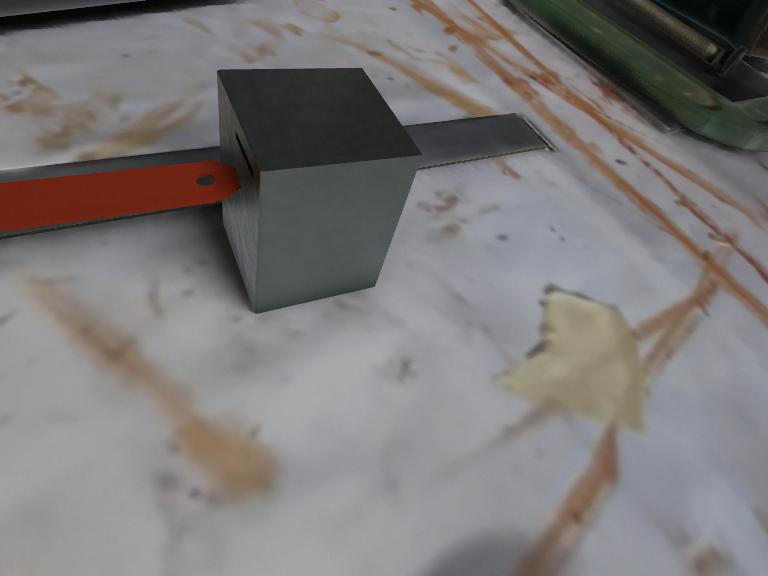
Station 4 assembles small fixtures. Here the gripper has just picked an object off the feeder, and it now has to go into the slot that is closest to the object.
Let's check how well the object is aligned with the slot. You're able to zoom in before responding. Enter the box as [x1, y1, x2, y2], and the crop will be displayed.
[0, 0, 330, 330]
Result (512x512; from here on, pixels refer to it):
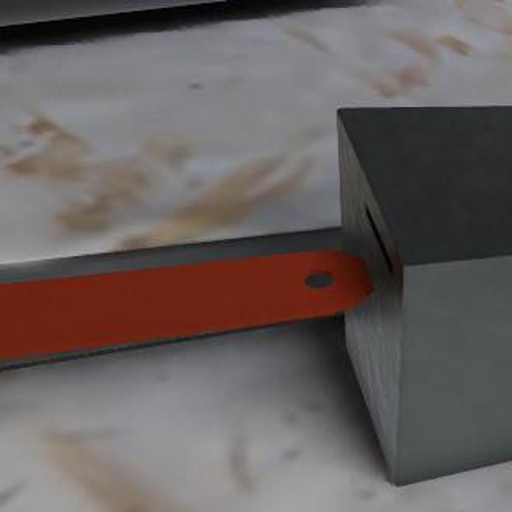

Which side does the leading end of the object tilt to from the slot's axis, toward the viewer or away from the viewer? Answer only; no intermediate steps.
toward

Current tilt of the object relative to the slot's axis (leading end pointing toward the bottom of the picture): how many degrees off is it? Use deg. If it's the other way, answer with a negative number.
-0.9

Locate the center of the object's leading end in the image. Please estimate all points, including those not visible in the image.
(369, 275)

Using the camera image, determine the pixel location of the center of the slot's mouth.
(379, 239)

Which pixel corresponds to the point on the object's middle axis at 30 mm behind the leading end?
(135, 303)

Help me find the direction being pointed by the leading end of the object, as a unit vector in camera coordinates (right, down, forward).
[0.92, -0.20, 0.34]

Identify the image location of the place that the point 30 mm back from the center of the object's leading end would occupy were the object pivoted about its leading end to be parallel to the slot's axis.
(132, 300)

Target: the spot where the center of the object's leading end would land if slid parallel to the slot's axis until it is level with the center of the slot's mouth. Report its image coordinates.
(380, 273)
